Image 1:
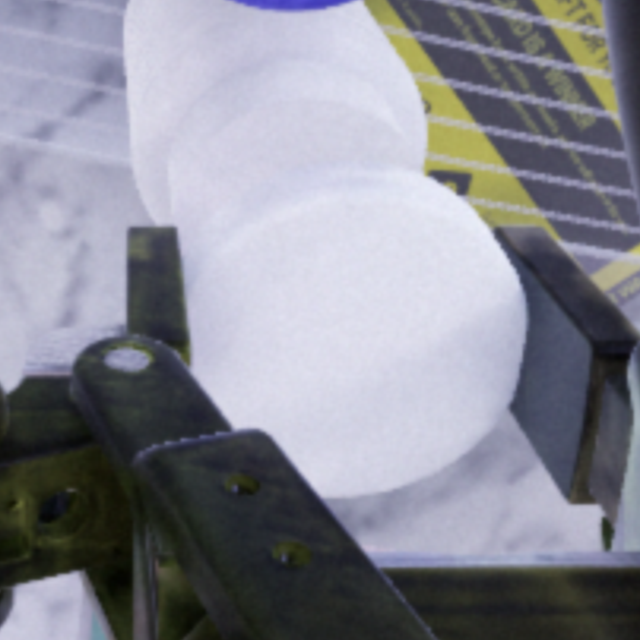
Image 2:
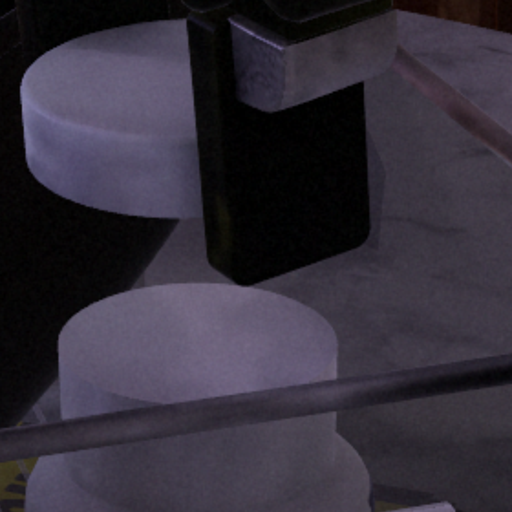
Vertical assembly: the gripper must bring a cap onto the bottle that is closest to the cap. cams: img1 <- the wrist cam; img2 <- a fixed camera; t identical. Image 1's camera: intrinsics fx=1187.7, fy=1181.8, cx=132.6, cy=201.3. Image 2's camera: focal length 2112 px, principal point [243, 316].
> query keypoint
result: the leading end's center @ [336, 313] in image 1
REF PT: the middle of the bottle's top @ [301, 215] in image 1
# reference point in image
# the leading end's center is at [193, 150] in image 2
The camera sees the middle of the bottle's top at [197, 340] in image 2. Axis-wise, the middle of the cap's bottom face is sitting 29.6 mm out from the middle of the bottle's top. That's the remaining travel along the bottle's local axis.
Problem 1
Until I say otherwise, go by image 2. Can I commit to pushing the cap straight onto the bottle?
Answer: Yes. It's lined up and straight, so slide it straight on.
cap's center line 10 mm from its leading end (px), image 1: [349, 352]
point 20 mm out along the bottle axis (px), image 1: [323, 280]
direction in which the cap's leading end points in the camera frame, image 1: [-0.02, -0.43, 0.90]
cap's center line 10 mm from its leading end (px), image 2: [191, 82]
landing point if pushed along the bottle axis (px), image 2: [194, 340]
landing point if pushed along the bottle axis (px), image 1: [301, 213]
